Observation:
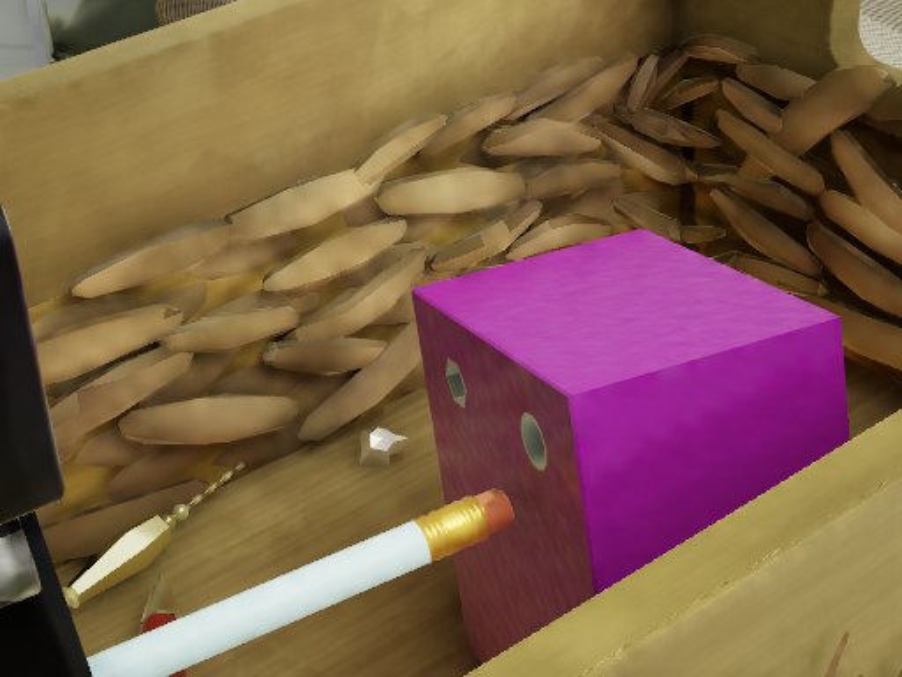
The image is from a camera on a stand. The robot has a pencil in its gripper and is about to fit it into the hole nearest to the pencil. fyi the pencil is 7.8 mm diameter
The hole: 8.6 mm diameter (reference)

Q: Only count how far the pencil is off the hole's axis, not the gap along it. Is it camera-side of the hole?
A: No.

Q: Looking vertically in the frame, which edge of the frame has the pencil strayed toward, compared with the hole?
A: The bottom edge

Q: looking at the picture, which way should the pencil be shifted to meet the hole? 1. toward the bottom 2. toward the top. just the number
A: 2

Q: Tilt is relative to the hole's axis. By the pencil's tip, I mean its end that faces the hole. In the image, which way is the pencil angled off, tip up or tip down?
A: Tip up

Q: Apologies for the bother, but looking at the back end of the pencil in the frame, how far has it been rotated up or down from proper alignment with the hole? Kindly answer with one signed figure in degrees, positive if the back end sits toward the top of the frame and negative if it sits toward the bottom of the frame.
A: -6°
